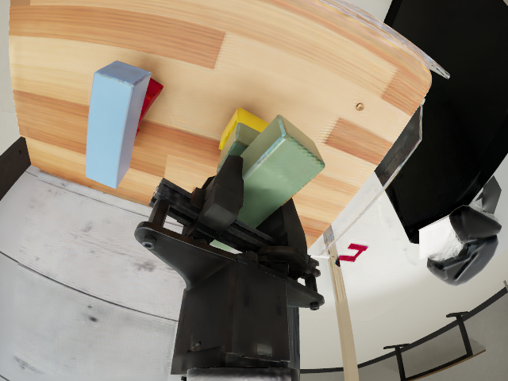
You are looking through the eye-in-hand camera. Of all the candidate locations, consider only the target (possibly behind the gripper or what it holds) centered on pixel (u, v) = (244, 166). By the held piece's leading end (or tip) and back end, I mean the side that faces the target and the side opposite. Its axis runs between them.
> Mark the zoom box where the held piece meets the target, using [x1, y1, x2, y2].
[170, 90, 340, 260]
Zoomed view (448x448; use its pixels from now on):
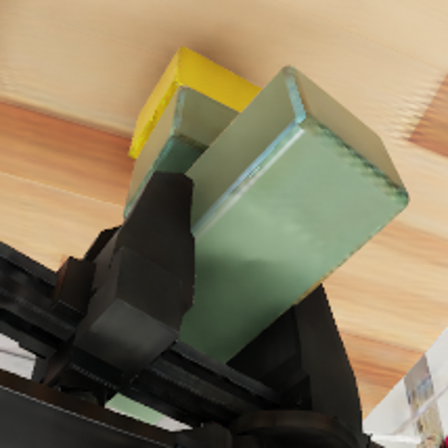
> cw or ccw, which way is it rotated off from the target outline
cw
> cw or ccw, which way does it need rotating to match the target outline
ccw
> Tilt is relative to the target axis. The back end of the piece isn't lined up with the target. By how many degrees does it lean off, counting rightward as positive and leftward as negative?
+3°
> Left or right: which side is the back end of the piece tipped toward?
Right
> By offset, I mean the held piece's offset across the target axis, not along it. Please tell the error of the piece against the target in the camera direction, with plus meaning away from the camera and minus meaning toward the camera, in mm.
+2.9 mm
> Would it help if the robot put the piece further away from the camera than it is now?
No
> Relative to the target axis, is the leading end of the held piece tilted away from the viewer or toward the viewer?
away
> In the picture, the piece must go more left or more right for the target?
More left
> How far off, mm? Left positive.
-4.4 mm
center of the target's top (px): [196, 202]
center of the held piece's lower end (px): [212, 226]
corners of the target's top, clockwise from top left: [165, 133], [277, 180], [224, 262], [120, 223]
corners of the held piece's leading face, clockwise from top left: [287, 58], [382, 137], [157, 352], [68, 304]
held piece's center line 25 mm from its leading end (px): [216, 292]
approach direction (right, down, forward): [0.02, -0.66, 0.75]
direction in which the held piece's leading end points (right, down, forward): [-0.04, -0.61, 0.79]
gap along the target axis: 5.8 mm
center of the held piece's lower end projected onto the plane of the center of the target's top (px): [213, 212]
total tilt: 5°
